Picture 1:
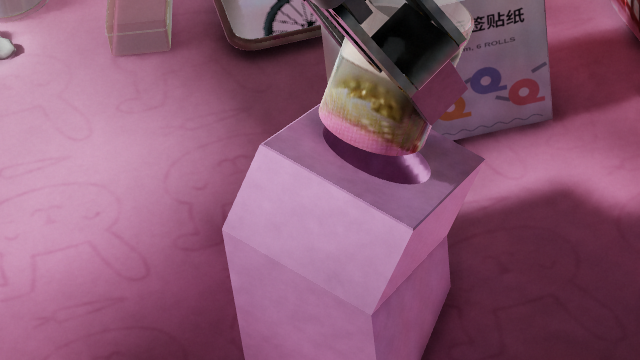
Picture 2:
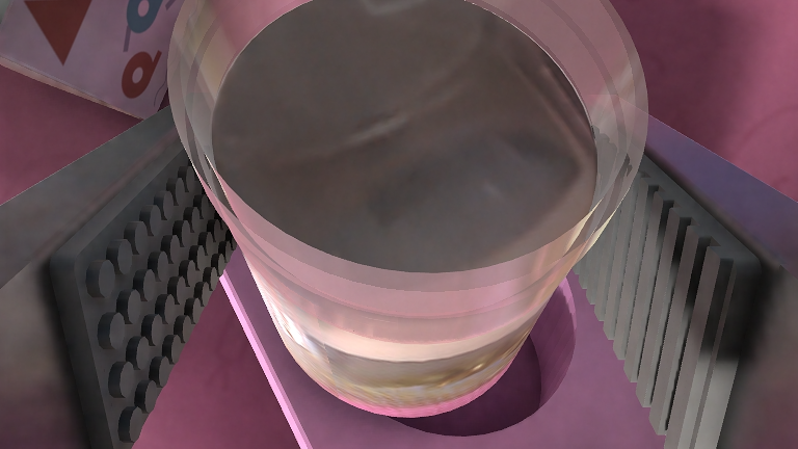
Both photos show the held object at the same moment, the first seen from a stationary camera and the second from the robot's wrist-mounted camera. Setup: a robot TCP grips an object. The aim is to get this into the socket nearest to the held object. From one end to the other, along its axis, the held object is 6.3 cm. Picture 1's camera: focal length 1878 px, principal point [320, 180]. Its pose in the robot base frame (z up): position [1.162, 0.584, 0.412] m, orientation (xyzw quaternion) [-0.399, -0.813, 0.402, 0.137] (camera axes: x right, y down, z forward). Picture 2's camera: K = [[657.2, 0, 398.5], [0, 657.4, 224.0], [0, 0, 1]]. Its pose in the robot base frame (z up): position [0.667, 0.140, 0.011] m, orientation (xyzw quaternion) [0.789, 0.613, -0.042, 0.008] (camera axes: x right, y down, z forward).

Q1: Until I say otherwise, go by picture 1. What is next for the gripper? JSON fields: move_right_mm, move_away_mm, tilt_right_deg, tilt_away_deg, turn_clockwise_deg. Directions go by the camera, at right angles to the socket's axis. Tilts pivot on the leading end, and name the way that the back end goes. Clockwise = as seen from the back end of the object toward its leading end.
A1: {"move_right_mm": 7.1, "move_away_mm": -6.5, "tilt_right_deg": 4, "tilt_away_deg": 4, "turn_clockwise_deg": 0}
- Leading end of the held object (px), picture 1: [371, 126]
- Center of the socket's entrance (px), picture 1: [376, 151]
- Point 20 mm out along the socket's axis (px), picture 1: [394, 114]
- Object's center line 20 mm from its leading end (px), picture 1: [386, 88]
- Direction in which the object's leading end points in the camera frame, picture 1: [-0.31, 0.83, 0.46]
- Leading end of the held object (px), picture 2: [397, 277]
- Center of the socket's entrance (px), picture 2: [443, 297]
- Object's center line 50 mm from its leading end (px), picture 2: [403, 123]
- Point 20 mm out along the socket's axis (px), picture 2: [452, 245]
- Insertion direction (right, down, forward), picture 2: [-0.02, 0.56, 0.83]
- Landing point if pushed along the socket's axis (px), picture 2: [396, 294]
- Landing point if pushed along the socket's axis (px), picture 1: [365, 140]
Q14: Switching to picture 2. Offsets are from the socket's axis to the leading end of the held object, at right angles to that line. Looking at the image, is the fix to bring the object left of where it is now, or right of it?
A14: The fix is to bring it right.
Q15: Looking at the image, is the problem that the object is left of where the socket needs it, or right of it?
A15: It's left of it.
